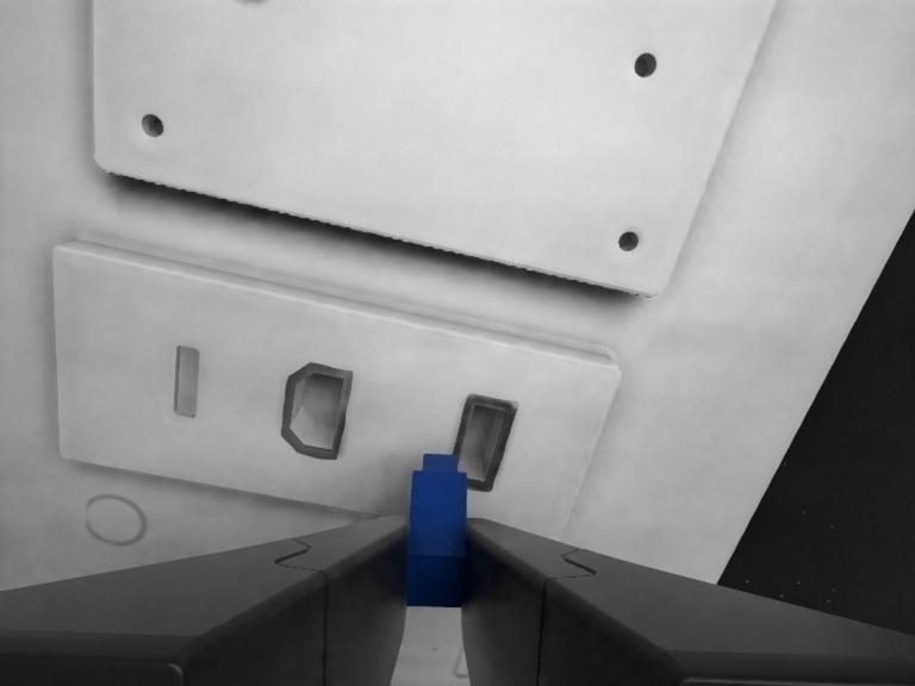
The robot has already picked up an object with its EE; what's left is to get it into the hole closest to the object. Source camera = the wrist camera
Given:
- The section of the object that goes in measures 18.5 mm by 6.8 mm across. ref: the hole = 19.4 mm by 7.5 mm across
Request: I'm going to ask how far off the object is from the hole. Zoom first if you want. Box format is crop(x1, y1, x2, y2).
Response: crop(290, 350, 610, 670)
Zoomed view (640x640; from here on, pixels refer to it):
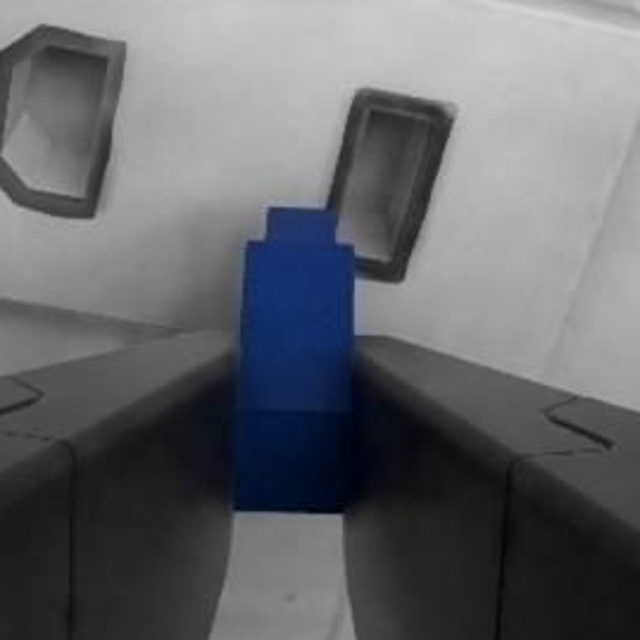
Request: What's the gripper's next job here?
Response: Tilt the object's rear end 6.1° farther from the camera, pivoting on its leading end. Roll it 10.4° clockwise, as seen from its rear end. Shift the object 9.2 mm right and 4.8 mm closer to the camera. Then guide it straight in.
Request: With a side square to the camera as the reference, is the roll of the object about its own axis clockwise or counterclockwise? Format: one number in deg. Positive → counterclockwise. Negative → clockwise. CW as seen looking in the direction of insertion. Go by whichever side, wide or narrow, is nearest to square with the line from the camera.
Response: -0.3
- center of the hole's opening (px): [381, 189]
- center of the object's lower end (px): [298, 288]
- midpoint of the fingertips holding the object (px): [305, 373]
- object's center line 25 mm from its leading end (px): [292, 452]
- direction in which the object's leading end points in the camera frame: [-0.01, -0.26, 0.97]
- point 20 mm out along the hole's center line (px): [392, 303]
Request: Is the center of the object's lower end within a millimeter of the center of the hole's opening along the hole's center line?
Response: no
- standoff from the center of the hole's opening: 10.9 mm
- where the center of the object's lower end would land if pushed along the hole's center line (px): [300, 228]
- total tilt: 6.1°
